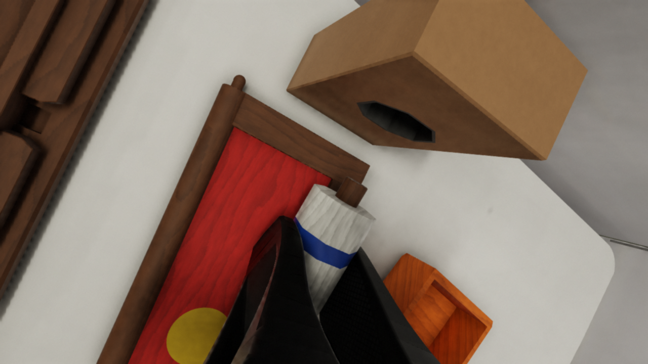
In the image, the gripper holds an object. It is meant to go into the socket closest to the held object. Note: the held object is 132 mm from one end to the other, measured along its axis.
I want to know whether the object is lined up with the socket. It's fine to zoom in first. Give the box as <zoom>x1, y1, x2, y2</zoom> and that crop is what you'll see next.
<zoom>240, 40, 540, 340</zoom>
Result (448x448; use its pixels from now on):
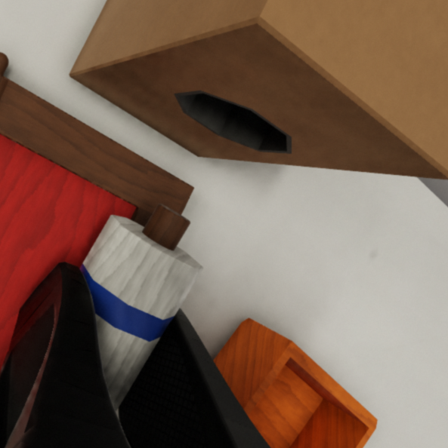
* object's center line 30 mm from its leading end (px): (112, 317)
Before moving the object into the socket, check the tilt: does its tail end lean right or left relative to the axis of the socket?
left
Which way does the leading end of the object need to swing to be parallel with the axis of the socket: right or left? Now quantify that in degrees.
left, 4.7°
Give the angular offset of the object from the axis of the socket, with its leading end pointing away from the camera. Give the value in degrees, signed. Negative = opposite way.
-8.9
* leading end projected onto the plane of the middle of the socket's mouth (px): (219, 122)
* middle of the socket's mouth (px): (232, 123)
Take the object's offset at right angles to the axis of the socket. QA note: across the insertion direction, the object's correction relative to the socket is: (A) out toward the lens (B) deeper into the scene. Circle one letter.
A
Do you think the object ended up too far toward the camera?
No
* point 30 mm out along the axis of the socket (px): (176, 237)
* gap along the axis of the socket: 2.45 cm
